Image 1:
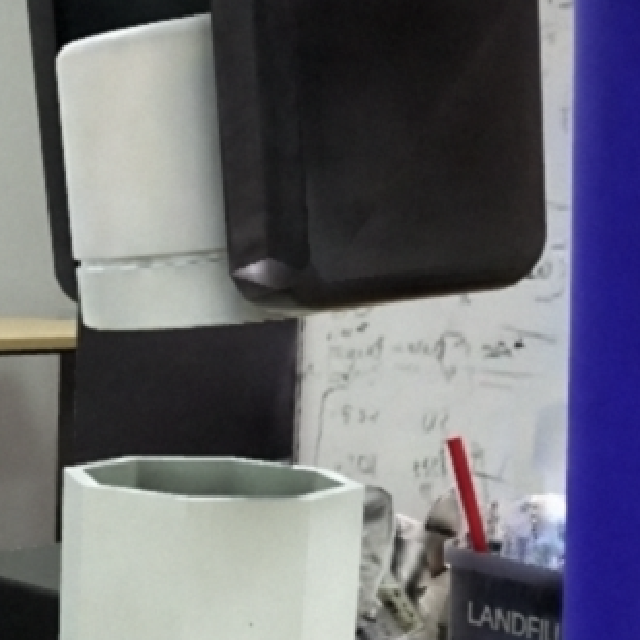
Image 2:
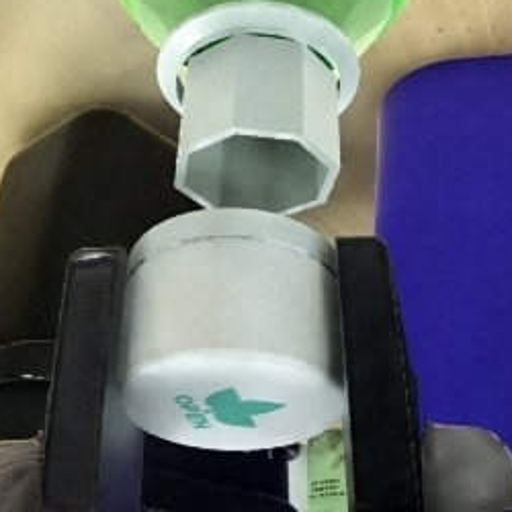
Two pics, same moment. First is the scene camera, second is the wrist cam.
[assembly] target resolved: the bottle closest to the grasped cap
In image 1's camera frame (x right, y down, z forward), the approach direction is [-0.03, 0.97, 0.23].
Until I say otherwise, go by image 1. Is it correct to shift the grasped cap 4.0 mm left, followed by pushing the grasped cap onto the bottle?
Not yet. Tilt the grasped cap's rear end 7.7° right and 2.2° away from the camera, pivoting on its leading end. Then make that move, and guide it straight on.
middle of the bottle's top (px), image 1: [212, 477]
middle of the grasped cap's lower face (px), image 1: [270, 305]
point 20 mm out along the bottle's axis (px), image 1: [223, 224]
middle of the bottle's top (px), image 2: [254, 177]
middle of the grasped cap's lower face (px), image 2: [234, 273]
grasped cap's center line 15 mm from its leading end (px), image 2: [232, 369]
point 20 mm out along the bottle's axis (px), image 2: [250, 304]
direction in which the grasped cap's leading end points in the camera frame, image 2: [-0.01, -0.73, 0.68]
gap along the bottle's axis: 13.9 mm
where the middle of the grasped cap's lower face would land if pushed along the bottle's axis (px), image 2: [238, 189]
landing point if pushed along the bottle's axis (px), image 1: [261, 480]
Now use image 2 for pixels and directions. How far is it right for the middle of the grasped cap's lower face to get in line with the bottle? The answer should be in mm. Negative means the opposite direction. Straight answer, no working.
2.3
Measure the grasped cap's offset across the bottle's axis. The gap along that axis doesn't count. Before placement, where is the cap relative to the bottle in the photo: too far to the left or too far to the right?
It's too far to the left.
